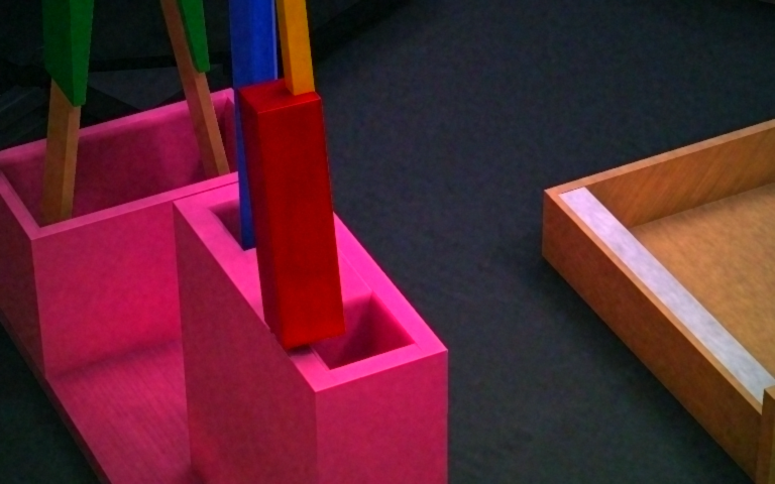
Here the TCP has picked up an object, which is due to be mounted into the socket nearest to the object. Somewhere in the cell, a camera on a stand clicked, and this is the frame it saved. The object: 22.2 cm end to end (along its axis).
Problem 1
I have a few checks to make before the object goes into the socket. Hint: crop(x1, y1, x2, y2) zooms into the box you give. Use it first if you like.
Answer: crop(110, 84, 510, 484)
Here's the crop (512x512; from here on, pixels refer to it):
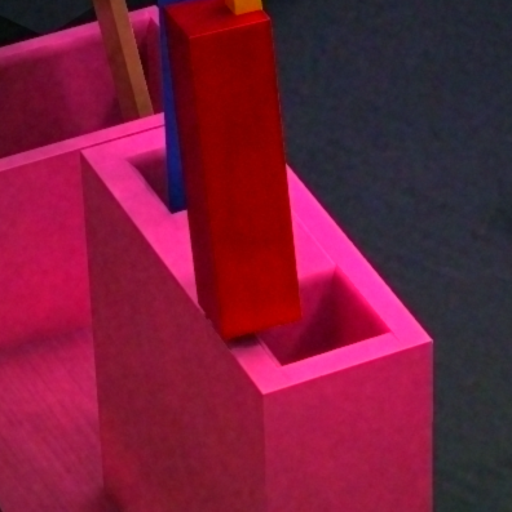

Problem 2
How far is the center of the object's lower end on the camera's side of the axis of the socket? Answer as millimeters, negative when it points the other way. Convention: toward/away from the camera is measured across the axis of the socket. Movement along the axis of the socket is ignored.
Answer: 3

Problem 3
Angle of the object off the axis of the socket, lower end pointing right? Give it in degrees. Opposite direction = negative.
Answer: 4

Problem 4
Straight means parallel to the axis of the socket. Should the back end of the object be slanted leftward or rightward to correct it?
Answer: It should be slanted rightward.

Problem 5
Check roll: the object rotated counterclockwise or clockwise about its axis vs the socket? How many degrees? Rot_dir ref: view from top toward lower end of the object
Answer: Clockwise, 5 degrees

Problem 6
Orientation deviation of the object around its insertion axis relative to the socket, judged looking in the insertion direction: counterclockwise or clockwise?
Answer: clockwise

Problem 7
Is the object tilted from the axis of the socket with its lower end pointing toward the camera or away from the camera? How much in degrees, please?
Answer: Toward, 9 degrees
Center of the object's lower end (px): (249, 312)
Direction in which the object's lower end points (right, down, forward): [0.08, 0.88, 0.47]
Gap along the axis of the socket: 3 mm
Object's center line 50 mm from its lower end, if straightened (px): (241, 84)
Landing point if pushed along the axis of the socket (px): (250, 325)
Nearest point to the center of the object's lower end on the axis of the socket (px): (307, 301)
